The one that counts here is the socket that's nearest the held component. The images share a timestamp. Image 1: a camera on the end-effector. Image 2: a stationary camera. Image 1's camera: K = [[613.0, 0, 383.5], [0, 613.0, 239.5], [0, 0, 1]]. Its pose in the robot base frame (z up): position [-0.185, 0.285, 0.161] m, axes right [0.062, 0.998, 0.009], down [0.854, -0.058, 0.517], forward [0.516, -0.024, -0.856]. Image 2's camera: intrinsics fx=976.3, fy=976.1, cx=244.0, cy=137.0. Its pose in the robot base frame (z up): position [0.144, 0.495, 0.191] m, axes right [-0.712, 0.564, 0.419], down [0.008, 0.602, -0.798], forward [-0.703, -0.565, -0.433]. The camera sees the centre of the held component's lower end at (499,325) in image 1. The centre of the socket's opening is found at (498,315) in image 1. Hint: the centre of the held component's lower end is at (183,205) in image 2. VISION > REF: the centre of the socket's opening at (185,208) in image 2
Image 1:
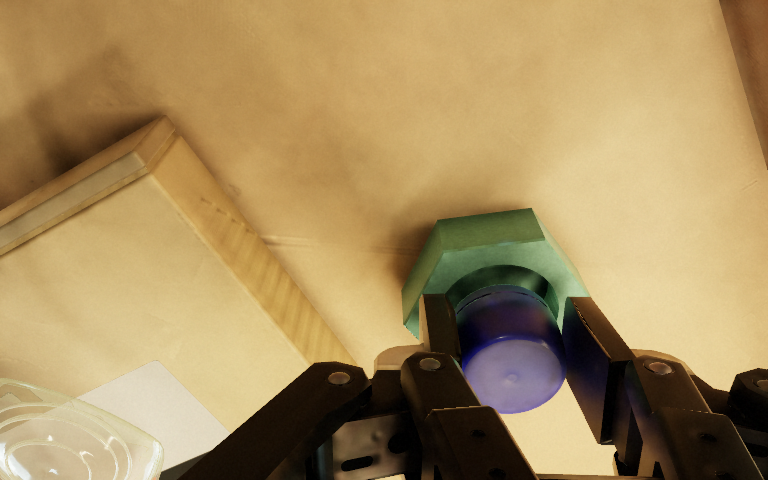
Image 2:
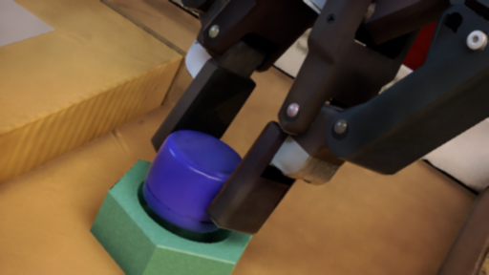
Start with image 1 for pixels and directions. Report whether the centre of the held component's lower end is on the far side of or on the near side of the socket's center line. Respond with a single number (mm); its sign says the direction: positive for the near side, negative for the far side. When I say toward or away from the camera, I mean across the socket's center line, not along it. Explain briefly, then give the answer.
Image 1: leading end at (499,325), socket at (498,315)
Image 2: leading end at (183,205), socket at (185,208)
Let g be the gap along the axis, d the offset away from image 1's camera, and s the offset to the right in image 1
s ≈ -0.3 mm
In image 1 it looks 2.9 mm out along the axis: 0.64 g + 0.77 d = 2.9
In image 2 it looks 0.6 mm out along the axis: 0.86 g - 0.46 d - 0.23 s = 0.6
Solving: g = 1.8 mm, d = 2.3 mm
Final answer: -2.3
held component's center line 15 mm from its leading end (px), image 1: (507,360)
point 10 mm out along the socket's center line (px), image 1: (504,337)
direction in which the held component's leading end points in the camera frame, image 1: [0.01, -0.51, 0.86]
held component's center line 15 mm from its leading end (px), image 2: (200,169)
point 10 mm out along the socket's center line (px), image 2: (197,185)
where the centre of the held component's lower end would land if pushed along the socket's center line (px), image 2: (181,209)
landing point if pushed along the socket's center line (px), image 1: (498,321)
